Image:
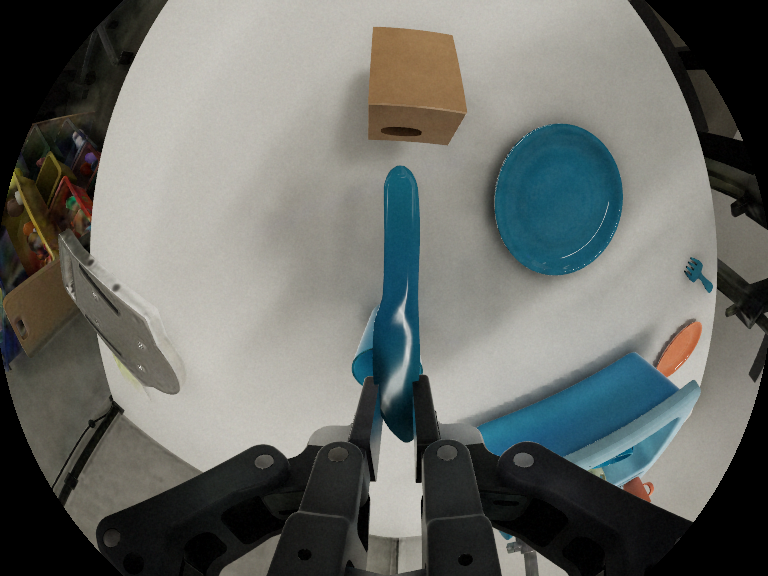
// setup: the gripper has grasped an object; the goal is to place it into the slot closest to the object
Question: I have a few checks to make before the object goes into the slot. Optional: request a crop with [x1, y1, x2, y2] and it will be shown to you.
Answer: [270, 90, 510, 330]
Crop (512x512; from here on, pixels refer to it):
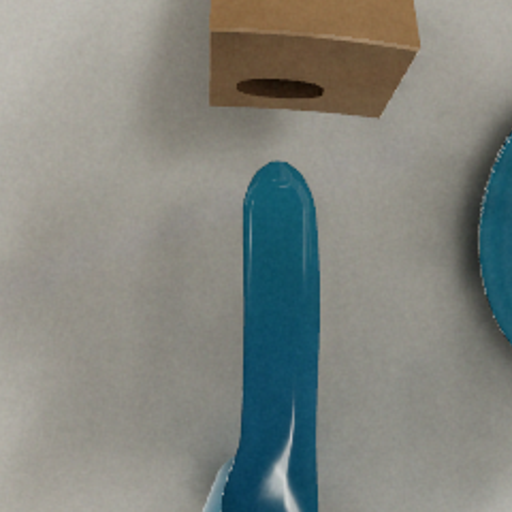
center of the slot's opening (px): [280, 88]
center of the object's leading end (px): [278, 163]
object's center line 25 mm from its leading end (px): [279, 314]
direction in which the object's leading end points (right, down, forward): [0.00, -1.00, -0.10]
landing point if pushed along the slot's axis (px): [278, 99]
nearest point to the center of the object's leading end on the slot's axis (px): [281, 154]

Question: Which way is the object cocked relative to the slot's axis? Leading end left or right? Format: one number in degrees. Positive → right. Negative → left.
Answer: 0

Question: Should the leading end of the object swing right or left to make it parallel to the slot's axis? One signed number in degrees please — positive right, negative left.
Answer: 0

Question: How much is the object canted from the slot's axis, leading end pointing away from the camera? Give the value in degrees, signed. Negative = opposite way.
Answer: -5

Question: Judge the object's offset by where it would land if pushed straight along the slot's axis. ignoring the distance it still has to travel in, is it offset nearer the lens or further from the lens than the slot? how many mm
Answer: further from the lens, 3 mm
